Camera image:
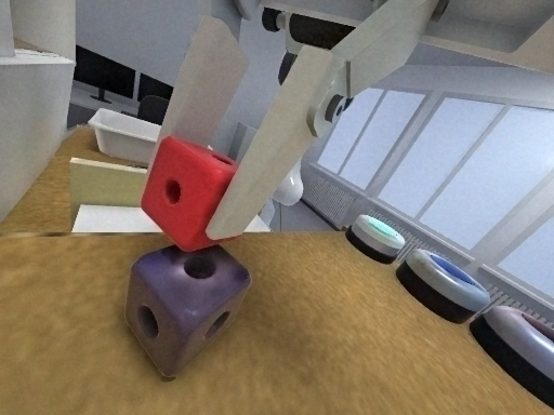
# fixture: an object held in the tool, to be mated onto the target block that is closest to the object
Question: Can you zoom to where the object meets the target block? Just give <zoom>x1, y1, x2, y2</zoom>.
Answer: <zoom>70, 110, 370, 410</zoom>
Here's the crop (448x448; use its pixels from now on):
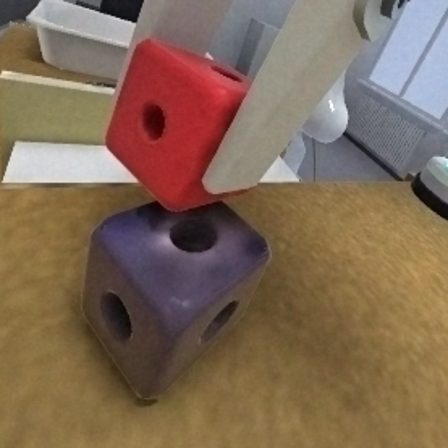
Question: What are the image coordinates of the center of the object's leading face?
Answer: (183, 172)
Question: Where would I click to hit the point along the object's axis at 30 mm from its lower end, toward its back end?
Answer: (222, 84)
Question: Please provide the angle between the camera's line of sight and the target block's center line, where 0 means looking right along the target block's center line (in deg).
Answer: 45.4°
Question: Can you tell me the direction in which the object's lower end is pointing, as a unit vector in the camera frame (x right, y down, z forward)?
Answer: [-0.47, 0.85, 0.24]
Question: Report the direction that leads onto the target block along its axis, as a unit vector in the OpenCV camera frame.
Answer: [-0.40, 0.84, 0.37]
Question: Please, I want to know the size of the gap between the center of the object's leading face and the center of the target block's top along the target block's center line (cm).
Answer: 0.47 cm
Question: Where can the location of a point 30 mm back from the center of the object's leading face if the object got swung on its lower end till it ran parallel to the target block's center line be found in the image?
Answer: (209, 82)
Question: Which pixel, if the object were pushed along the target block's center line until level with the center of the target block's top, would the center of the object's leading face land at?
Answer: (180, 184)
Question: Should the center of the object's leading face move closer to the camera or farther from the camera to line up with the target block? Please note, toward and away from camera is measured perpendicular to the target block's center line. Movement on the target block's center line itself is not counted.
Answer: closer
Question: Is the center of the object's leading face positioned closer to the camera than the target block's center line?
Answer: no
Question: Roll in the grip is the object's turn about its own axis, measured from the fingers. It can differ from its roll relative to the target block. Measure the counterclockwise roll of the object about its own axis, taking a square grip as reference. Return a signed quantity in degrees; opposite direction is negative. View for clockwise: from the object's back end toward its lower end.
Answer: -2.1
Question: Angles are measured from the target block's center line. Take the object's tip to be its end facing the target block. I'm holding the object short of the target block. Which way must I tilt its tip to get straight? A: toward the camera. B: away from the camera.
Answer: B
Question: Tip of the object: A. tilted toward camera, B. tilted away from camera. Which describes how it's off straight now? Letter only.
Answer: A
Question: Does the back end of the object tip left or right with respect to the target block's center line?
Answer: right
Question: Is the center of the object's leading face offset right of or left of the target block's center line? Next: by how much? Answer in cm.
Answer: left, 0.77 cm
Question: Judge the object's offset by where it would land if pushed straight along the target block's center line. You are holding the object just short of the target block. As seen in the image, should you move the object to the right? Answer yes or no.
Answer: Yes
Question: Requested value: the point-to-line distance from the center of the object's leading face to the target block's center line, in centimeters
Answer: 2.05 cm
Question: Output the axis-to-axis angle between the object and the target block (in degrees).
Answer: 8.4°
